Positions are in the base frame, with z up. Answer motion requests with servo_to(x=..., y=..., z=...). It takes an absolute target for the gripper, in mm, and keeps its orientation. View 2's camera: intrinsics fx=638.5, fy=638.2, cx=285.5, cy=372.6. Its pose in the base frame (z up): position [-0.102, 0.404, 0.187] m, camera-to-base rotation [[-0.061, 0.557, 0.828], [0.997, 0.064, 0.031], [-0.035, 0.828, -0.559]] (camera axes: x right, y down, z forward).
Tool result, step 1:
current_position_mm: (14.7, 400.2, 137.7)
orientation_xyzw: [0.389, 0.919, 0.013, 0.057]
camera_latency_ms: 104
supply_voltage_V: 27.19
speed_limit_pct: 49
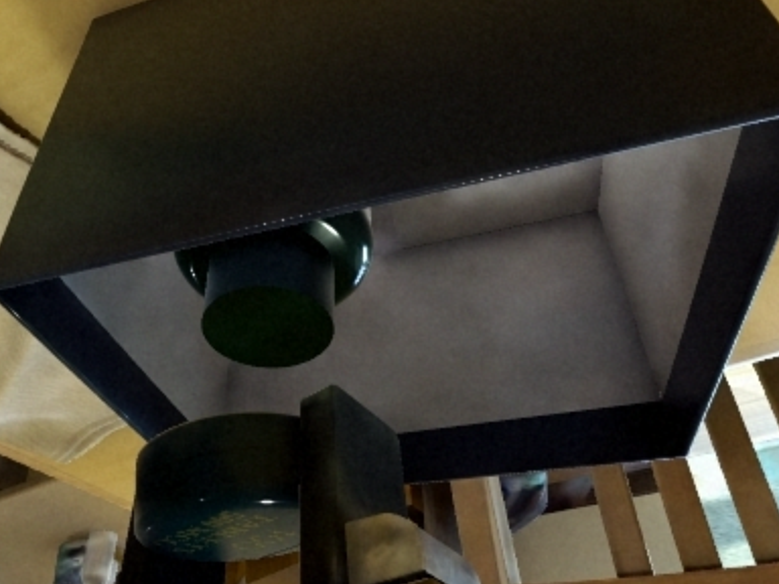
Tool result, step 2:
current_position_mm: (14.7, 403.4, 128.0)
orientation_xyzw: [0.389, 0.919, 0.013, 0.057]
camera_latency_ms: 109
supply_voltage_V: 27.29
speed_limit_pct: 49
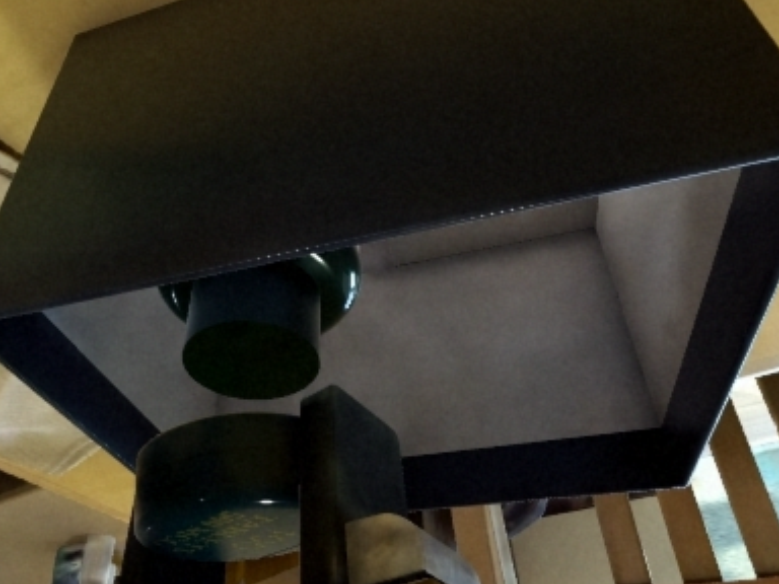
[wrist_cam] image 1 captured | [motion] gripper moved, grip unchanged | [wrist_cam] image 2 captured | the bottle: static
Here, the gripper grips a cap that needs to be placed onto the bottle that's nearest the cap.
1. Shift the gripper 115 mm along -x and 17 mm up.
servo_to(x=-100.3, y=403.4, z=145.0)

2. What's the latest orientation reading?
[0.389, 0.919, 0.013, 0.057]

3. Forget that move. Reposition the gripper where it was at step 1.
servo_to(x=14.7, y=400.2, z=137.7)

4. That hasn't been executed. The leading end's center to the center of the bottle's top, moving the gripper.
servo_to(x=20.0, y=403.9, z=102.6)
